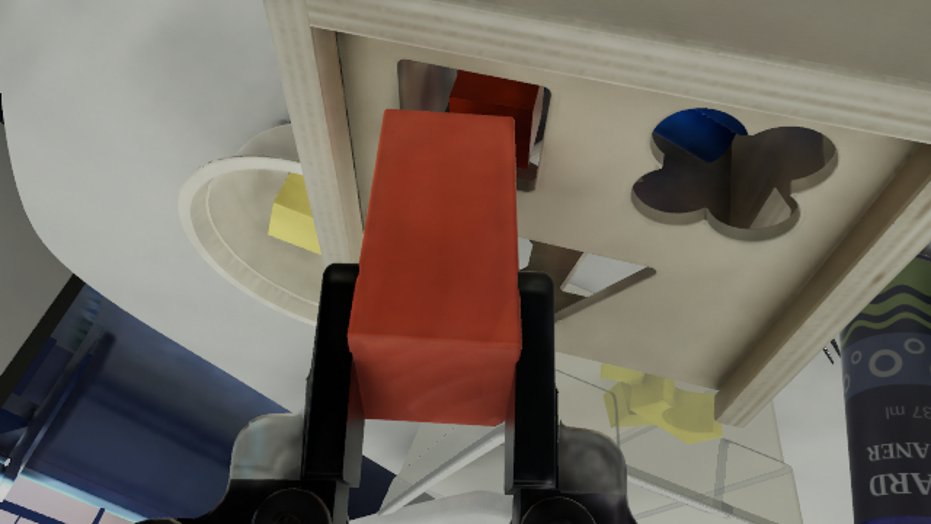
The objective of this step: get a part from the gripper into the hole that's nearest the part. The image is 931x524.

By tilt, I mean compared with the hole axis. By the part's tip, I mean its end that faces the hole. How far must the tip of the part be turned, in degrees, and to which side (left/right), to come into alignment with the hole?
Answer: 11 degrees, right

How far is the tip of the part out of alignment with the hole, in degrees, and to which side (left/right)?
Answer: 11 degrees, left

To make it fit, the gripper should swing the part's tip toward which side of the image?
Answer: Right

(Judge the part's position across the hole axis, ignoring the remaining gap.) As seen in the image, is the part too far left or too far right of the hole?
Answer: Too far left

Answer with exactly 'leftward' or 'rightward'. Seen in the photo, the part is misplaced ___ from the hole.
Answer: leftward

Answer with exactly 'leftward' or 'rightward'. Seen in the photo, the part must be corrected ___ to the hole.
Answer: rightward

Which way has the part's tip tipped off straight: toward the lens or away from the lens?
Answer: Away from the lens, by 8°.

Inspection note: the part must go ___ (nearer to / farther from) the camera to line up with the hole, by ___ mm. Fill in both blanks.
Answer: Nearer to, 3.2 mm

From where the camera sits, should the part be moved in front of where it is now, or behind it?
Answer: in front
